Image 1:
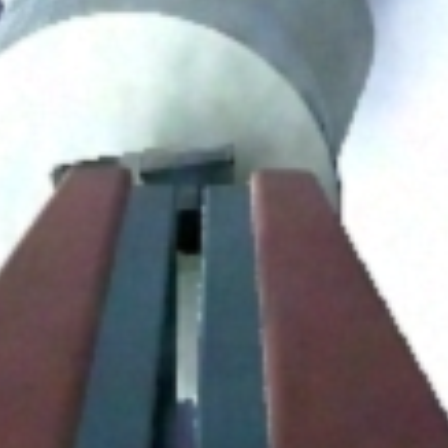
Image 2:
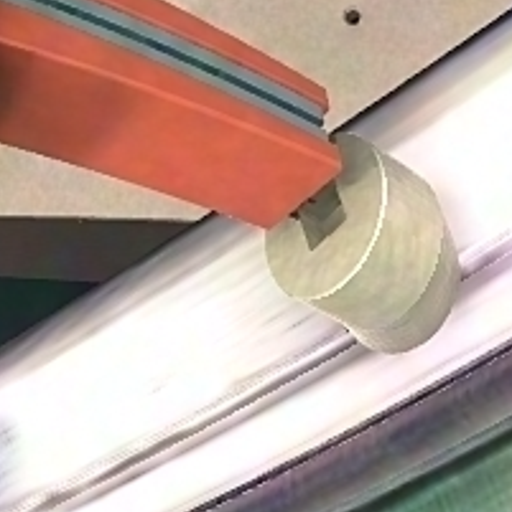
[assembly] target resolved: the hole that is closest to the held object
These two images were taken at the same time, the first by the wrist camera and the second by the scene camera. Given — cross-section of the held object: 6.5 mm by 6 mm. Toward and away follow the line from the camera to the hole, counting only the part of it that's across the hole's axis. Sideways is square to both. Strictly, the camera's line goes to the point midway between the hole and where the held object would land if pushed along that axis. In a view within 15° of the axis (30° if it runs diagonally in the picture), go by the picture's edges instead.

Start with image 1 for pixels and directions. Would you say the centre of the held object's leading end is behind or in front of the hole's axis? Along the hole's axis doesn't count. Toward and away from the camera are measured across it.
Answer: in front
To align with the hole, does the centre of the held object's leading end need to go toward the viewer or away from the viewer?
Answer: away
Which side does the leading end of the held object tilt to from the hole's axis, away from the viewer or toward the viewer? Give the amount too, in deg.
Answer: 2° away
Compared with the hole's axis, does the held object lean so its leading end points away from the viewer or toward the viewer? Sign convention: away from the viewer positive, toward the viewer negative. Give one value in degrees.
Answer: +2
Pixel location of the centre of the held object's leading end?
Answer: [193, 186]
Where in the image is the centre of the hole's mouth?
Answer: [132, 218]
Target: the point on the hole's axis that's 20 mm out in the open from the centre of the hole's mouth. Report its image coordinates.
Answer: [115, 326]
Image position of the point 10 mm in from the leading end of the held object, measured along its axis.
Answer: [190, 229]
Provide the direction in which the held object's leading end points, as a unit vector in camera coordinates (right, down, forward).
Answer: [-0.01, -0.36, 0.93]
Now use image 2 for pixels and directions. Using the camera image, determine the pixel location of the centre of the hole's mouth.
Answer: [321, 213]
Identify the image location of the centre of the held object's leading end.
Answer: [302, 198]
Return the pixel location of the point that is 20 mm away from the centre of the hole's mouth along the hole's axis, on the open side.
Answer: [235, 166]
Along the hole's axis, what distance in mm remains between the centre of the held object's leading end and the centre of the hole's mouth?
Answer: 1.1 mm
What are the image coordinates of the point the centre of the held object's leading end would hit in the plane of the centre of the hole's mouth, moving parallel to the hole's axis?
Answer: [307, 200]
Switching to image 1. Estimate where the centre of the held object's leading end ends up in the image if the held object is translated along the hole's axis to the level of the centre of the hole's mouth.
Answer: [193, 181]
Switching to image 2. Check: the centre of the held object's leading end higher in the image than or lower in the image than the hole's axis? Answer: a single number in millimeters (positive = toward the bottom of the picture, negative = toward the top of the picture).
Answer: -0.8
